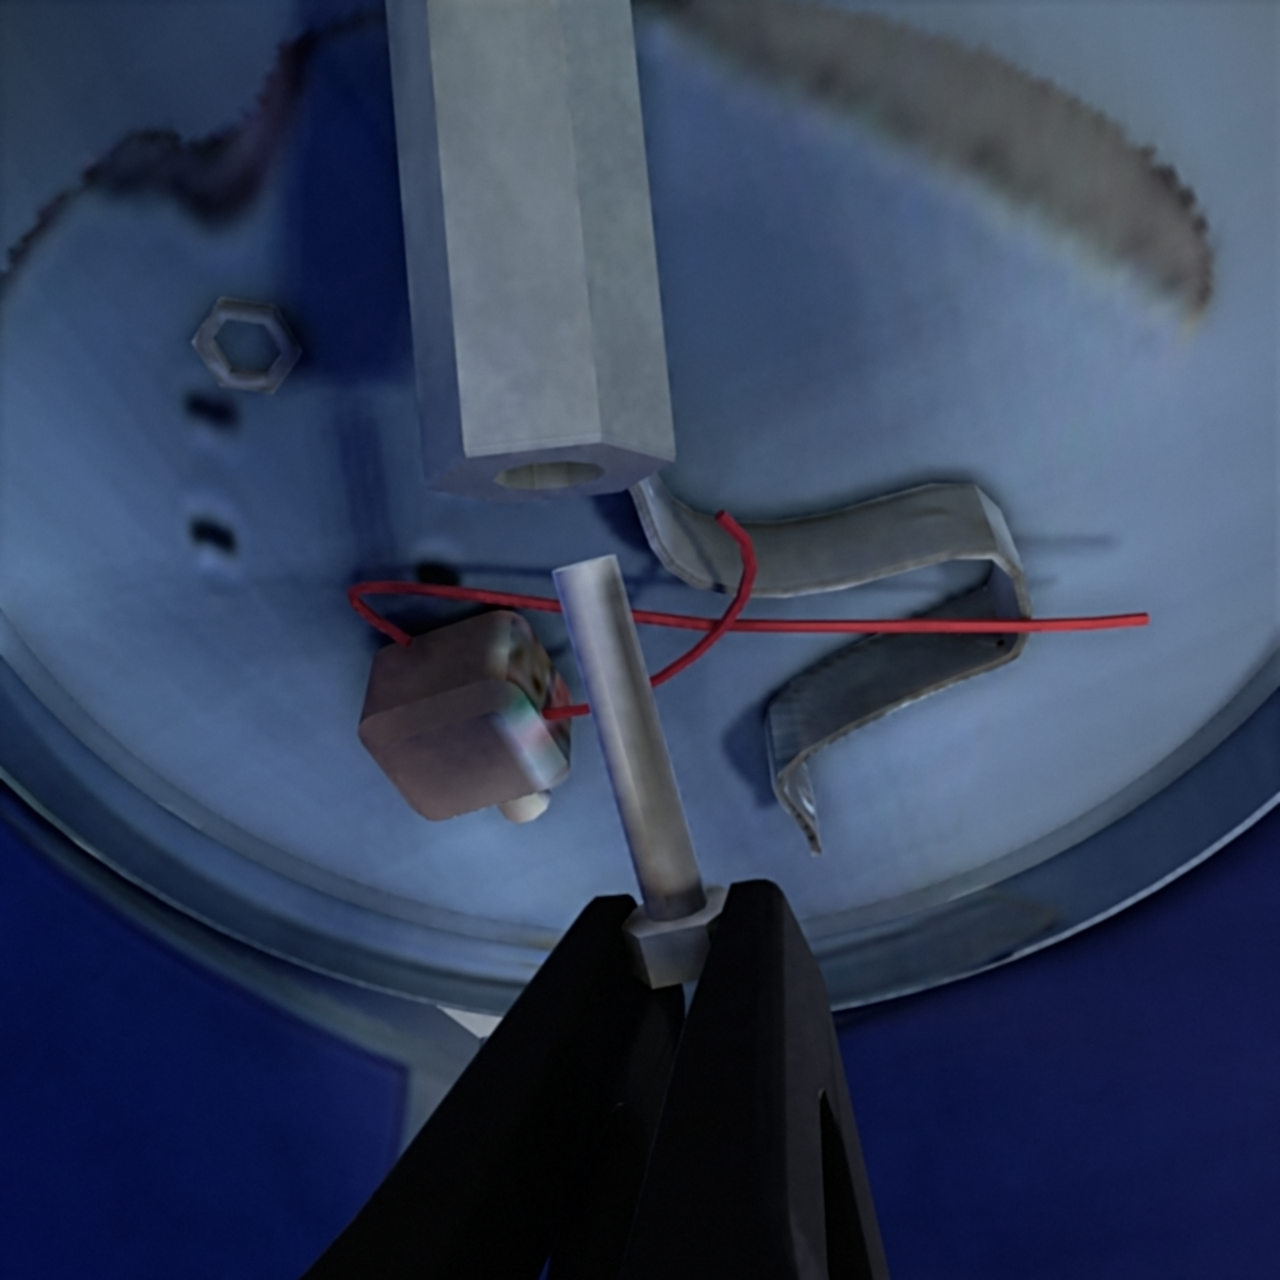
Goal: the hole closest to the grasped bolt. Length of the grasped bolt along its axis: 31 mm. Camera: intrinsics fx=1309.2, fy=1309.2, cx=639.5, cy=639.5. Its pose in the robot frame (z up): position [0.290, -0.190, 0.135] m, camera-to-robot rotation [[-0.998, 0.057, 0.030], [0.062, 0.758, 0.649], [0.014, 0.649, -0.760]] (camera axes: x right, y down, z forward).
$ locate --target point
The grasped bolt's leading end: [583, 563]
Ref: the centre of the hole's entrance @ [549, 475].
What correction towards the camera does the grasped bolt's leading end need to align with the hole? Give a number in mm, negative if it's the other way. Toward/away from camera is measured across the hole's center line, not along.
0.0

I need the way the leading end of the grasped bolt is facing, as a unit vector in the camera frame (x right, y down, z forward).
[-0.26, -0.96, -0.12]

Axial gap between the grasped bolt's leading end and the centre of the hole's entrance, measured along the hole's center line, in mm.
6.7 mm

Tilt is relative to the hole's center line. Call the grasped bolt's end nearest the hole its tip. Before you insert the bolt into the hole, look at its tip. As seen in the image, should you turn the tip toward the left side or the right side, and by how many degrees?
The right side, 10 degrees

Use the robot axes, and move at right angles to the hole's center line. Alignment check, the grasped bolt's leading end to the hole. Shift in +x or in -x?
+x

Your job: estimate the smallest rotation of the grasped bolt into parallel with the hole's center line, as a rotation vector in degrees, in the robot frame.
[13, 7, -6]

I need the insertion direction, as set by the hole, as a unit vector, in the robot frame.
[0.04, -0.69, -0.72]

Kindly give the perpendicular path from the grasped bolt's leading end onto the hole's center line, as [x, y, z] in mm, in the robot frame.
[1.9, -0.1, 0.2]

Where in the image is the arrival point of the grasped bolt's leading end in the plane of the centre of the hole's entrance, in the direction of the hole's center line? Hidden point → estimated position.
[575, 473]

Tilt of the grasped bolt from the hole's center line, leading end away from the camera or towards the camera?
Towards
